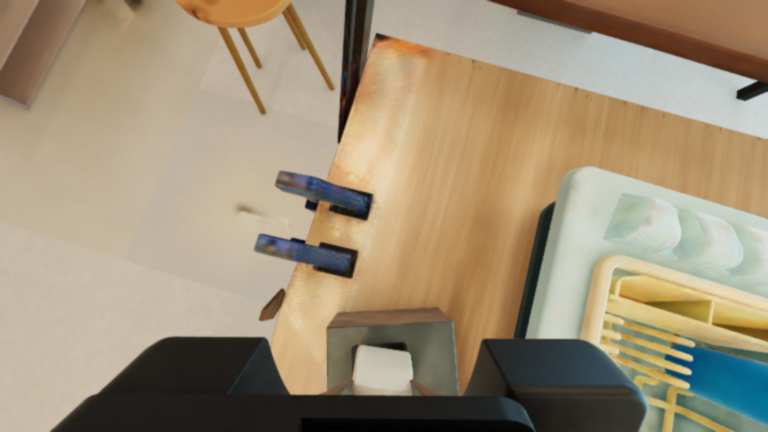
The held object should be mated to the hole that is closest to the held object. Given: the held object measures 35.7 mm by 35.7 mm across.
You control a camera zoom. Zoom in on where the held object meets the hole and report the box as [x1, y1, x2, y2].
[320, 320, 430, 430]
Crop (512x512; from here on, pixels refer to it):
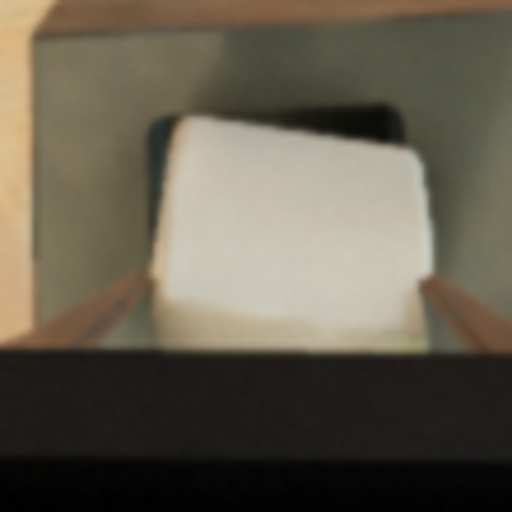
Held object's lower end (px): [281, 266]
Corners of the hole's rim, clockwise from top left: [145, 116], [402, 102], [418, 381], [153, 397]
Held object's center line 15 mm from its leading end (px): [280, 308]
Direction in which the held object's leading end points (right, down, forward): [0.00, 0.21, 0.98]
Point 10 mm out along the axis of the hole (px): [280, 278]
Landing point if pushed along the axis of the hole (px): [281, 253]
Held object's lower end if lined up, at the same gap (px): [280, 260]
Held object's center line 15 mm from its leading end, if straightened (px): [282, 317]

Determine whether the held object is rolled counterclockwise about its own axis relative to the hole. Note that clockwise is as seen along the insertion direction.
No

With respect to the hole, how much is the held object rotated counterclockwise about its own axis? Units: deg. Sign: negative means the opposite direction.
-11

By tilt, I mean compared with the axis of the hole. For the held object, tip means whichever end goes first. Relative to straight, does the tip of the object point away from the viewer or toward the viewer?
away

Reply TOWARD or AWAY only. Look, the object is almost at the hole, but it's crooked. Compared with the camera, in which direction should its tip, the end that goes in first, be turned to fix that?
TOWARD

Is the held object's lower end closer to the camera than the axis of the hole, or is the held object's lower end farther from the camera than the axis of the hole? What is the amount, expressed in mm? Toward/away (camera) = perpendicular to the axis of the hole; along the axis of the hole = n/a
1 mm farther

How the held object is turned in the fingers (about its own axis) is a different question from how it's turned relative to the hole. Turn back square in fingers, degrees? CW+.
-8°

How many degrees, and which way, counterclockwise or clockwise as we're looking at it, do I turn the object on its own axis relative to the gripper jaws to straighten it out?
8 degrees counterclockwise
